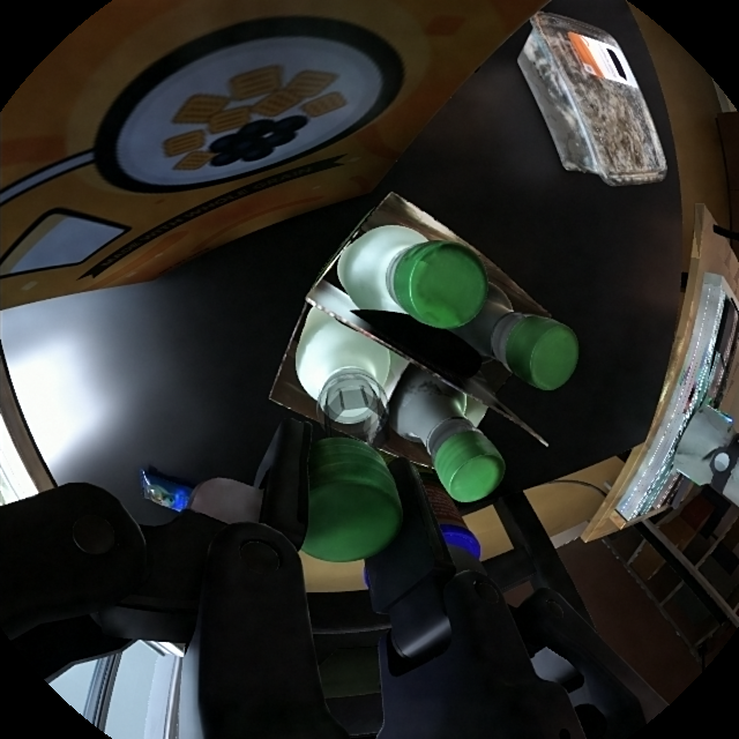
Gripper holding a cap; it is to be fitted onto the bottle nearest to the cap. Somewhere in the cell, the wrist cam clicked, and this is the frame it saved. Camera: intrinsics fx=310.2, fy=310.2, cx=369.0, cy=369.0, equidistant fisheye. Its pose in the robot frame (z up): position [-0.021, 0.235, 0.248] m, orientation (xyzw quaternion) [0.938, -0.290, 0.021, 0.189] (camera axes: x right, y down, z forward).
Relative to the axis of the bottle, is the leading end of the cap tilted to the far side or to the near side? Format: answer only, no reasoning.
Far side
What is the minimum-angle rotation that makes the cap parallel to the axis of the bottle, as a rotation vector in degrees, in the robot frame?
[2, -4, 0]
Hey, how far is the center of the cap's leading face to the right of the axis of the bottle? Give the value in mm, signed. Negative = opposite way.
-7.8
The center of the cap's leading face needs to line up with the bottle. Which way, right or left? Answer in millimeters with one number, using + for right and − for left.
+7.8
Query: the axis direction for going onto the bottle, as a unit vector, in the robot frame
[0.00, 0.00, -1.00]
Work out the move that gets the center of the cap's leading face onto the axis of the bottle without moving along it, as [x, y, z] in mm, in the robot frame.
[6.7, -4.0, 0.0]
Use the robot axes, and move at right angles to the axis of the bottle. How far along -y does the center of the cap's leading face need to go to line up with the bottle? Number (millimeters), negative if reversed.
+4.0
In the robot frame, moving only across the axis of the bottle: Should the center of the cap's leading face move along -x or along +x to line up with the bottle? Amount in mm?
+x, 6.7 mm
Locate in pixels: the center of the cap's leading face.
(337,479)
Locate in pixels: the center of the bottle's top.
(358,432)
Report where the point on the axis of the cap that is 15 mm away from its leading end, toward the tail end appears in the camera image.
(344,519)
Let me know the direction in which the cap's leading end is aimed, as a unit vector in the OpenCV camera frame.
[-0.19, -0.27, 0.94]
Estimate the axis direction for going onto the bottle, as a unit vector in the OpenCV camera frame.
[-0.15, -0.34, 0.93]
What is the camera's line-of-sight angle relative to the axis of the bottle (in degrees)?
32 deg
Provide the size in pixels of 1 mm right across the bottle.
3.2
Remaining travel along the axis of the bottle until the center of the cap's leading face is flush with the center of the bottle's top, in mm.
21.1 mm
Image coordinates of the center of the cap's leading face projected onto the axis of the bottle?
(367,476)
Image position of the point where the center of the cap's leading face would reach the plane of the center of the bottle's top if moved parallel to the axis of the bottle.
(332,435)
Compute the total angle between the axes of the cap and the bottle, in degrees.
5 deg
